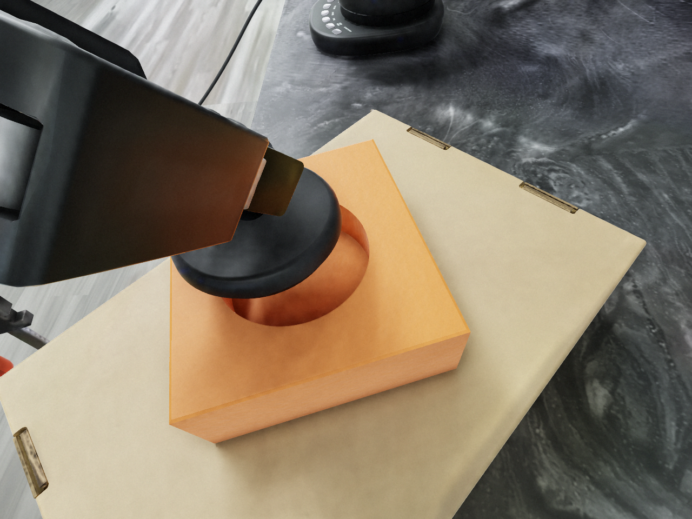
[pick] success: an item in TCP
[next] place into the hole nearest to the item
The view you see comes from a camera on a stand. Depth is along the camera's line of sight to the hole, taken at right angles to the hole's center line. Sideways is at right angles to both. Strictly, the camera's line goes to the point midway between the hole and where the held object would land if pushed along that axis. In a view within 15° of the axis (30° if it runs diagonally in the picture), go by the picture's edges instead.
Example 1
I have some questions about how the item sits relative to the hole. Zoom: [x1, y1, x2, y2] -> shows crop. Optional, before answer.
[80, 50, 460, 430]
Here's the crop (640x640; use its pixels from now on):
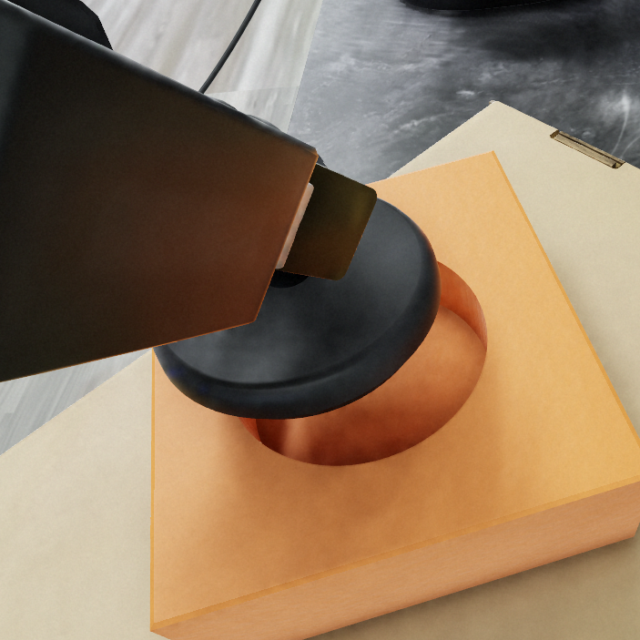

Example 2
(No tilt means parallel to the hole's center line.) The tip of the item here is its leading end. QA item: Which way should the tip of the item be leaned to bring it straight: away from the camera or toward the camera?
The tip should be leaned 3° away from the camera.

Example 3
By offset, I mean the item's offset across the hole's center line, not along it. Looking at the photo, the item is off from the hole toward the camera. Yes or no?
No

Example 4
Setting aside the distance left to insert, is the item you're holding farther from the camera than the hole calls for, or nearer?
Farther

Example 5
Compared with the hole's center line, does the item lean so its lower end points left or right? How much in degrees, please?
2° left

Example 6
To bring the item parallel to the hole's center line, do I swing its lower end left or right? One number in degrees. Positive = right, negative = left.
+2
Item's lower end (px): [305, 314]
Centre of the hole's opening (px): [355, 343]
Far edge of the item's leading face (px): [275, 241]
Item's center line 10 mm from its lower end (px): [295, 289]
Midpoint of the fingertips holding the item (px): [296, 202]
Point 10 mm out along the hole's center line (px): [347, 323]
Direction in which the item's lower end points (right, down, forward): [0.09, 0.61, 0.78]
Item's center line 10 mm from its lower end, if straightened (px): [294, 291]
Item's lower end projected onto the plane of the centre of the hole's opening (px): [320, 345]
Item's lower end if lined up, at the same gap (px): [343, 313]
